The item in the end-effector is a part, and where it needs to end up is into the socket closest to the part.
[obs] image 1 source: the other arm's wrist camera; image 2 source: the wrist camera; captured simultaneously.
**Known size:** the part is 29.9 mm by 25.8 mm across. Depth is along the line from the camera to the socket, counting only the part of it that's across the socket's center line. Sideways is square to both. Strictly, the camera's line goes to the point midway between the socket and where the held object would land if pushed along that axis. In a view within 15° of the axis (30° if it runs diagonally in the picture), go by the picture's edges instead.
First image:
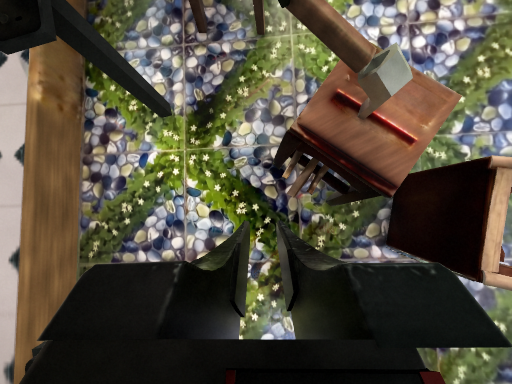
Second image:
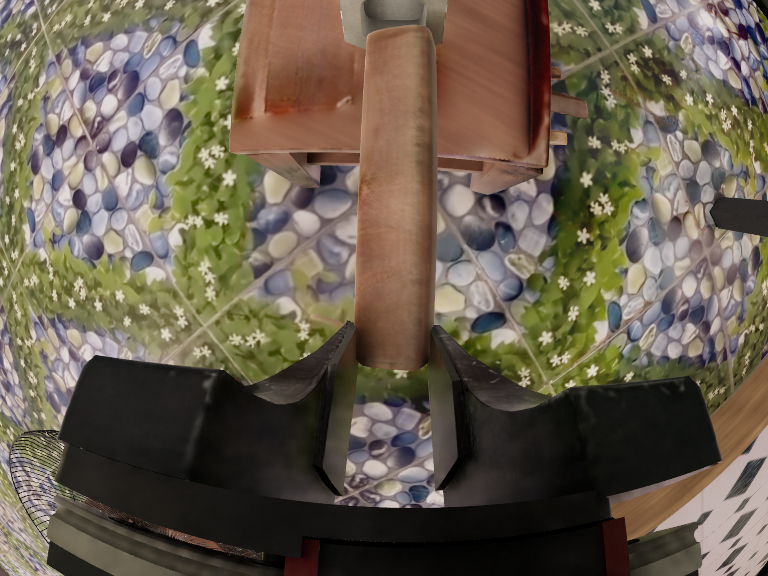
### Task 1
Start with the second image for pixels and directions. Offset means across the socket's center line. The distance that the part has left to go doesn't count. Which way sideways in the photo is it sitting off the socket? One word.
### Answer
right

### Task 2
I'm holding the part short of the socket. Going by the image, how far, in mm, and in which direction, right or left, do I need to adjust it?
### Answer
4.3 mm, left

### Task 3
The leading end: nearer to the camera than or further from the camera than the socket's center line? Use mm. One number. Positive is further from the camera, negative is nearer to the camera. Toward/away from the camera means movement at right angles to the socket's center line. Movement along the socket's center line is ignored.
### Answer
6.1

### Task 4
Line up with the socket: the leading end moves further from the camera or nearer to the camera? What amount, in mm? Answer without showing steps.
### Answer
6.1 mm nearer

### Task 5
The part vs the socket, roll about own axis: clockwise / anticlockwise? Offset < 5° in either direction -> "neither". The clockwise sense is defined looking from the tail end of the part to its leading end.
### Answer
anticlockwise

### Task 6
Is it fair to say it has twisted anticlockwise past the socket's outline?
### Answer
Yes

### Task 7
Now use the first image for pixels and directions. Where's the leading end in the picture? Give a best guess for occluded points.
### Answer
[367, 62]

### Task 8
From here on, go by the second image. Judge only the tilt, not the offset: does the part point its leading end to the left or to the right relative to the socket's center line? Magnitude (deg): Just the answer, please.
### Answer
0.7° right

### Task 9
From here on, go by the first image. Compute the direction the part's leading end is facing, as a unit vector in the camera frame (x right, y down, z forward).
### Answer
[0.81, 0.57, 0.14]

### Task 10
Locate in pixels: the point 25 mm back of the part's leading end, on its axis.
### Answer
[354, 50]

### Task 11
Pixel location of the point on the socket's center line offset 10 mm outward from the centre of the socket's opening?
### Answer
[372, 56]

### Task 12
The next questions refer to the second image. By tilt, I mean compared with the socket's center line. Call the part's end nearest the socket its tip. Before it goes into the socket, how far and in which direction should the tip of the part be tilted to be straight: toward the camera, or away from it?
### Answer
12.9° away from the camera

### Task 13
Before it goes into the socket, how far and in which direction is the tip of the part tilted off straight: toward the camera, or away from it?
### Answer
12.9° toward the camera

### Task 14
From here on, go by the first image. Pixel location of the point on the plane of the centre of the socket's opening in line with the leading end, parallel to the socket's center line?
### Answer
[370, 67]

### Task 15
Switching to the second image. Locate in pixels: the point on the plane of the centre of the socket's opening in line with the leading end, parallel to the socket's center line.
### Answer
[402, 29]

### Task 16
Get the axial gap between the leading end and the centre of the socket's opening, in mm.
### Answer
8.4

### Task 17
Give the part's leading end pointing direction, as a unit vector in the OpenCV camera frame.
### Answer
[0.03, -1.00, -0.01]

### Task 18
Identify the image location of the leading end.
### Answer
[402, 39]

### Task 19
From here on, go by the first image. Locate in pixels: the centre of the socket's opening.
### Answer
[375, 62]

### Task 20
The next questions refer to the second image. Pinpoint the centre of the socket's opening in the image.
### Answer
[393, 20]

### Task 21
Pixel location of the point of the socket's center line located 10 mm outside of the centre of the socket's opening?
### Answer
[393, 31]

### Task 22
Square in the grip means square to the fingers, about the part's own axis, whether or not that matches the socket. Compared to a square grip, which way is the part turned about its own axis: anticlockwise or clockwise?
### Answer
anticlockwise

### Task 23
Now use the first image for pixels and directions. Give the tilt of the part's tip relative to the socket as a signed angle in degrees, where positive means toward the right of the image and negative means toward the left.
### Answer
+9.6°

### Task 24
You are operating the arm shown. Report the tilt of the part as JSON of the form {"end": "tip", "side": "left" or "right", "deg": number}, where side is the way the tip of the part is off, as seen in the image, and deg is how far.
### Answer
{"end": "tip", "side": "right", "deg": 9.6}
